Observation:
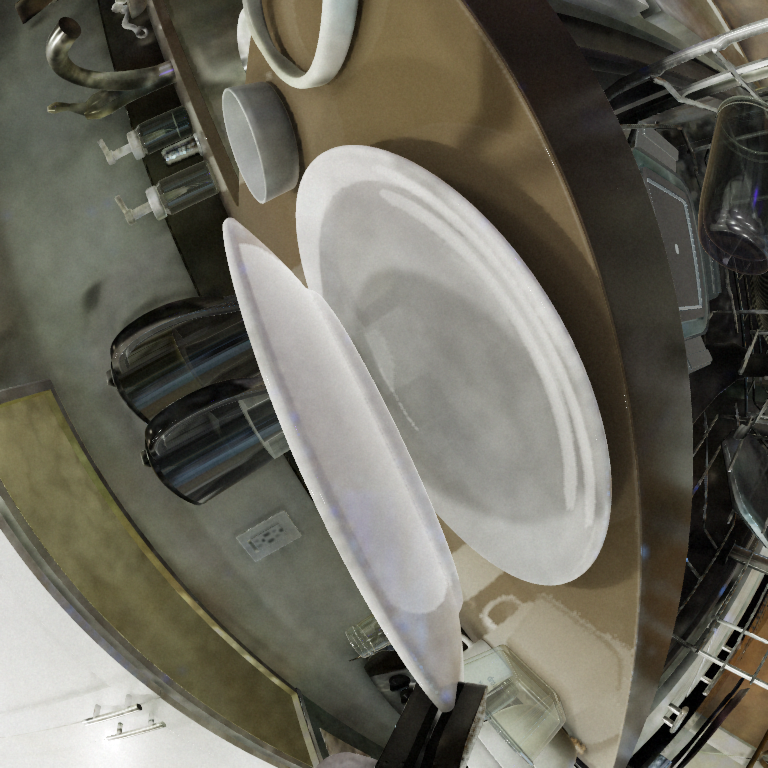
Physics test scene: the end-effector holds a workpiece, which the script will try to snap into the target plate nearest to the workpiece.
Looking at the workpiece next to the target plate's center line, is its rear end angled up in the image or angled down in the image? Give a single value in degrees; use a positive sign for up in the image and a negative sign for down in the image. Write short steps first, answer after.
Leading end at (378, 452)
20 mm back along its center line: (333, 473)
If it were straight, that would be at (336, 478)
The difference has a component of 5.8 px up in the image
At about 2.53 px/mm, that's 5.8 / 2.53 = 2.3 mm
Its rear end leans asin(2.3 / 20) = 7° that way, so its leading end points down in the image
So: 7
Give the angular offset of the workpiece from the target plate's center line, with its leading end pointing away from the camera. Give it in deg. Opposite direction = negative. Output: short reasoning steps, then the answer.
If it were straight, the workpiece would be seen about 80° from end-on
It's seen about 85° from end-on
Its rear end leans 85 - 80 = 5° farther from the camera, so its leading end points closer to the camera
So: -5
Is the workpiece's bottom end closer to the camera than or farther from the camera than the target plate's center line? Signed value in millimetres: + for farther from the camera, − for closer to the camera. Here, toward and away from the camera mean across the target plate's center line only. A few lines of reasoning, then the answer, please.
Leading end at (378, 452), target plate at (403, 393)
Gap along the axis ≈ 22.9 mm
Pushed straight in, it lands at (425, 423)
Its miss has a component of 2.6 px closer to the camera
Scale that way ≈ 0.72 px/mm
Offset = 2.6 / 0.72 = 3.6 mm
So: -3.6
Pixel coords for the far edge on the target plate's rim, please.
(370, 421)
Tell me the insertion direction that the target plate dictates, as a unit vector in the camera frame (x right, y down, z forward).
[0.84, -0.48, 0.27]
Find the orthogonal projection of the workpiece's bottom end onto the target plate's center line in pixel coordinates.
(357, 420)
